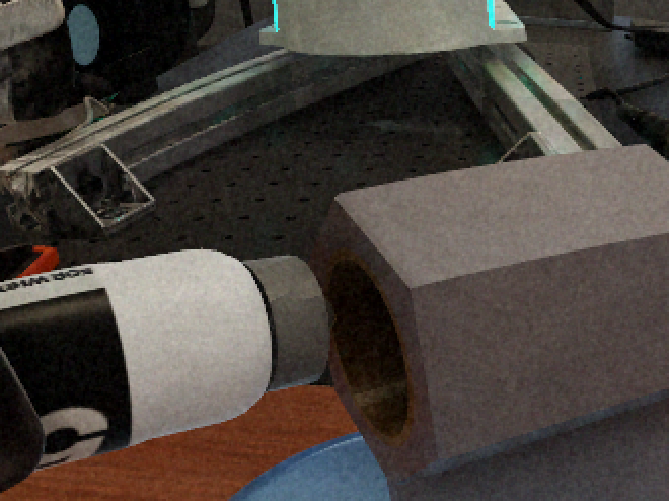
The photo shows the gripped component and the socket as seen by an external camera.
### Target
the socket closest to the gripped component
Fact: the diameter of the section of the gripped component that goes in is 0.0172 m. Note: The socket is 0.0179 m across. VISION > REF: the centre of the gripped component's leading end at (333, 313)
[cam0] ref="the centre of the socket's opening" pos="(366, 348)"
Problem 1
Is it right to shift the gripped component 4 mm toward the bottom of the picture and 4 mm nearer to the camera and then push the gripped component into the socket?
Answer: No. Tilt the gripped component's back end 5° toward the bottom of the picture and 10° further from the camera, pivoting on its leading end. Then make that move, and push it straight in.
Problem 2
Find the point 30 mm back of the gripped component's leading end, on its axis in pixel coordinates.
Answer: (33, 373)
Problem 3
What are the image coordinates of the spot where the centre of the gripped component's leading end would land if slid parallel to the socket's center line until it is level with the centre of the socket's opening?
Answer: (342, 311)
